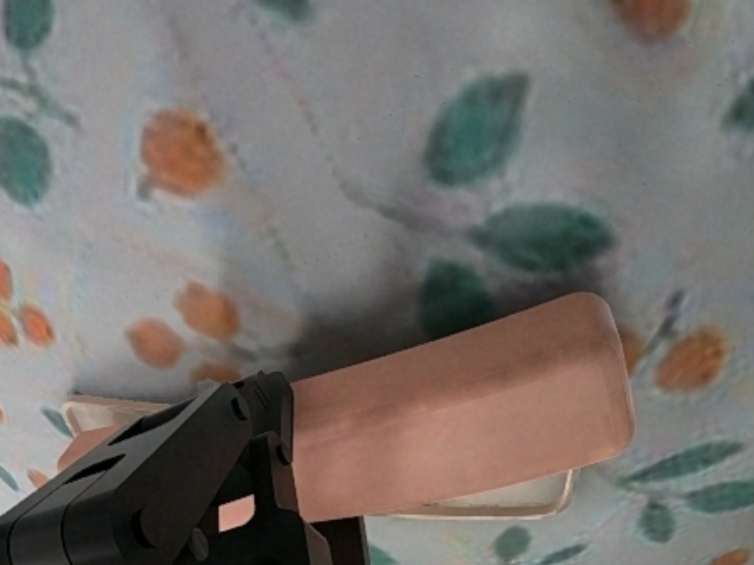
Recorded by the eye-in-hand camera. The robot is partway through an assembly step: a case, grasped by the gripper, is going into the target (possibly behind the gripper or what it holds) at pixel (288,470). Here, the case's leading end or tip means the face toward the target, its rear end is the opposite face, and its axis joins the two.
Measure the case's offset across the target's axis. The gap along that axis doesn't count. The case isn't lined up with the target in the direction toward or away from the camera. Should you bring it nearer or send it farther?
Farther
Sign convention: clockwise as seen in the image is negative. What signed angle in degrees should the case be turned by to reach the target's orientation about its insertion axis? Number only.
-17
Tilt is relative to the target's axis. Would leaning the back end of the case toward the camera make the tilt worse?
Yes
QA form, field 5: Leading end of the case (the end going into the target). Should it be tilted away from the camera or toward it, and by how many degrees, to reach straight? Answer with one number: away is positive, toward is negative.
-4°
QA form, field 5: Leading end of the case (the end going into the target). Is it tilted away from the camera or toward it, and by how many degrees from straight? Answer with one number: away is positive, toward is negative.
4°
